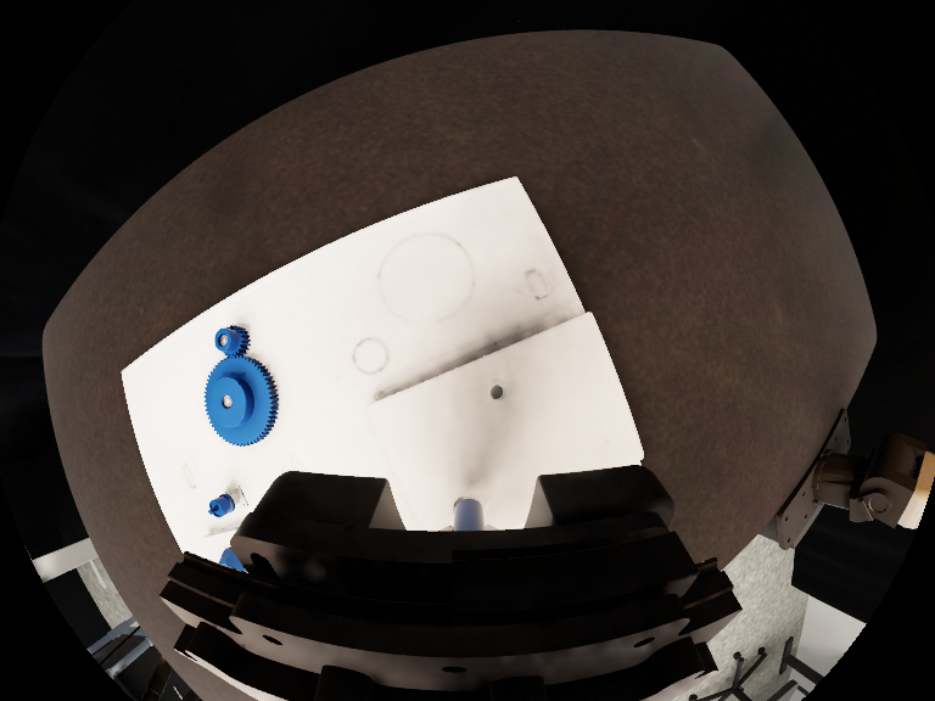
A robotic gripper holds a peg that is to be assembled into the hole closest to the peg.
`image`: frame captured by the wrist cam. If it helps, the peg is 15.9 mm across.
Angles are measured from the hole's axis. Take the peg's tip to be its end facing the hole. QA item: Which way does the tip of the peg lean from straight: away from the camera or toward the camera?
The tip leans 4° toward the camera.
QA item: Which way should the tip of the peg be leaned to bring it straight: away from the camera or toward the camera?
The tip should be leaned 4° away from the camera.
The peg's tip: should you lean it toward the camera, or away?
away
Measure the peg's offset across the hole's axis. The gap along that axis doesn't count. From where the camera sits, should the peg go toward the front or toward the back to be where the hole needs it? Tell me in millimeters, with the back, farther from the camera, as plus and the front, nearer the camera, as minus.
+5 mm
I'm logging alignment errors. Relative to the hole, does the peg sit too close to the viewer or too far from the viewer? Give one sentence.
It sits too close to the viewer.
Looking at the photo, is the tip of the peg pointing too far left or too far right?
It's pointing too far right.
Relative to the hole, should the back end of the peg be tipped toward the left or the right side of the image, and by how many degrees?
Toward the right side, 4 degrees
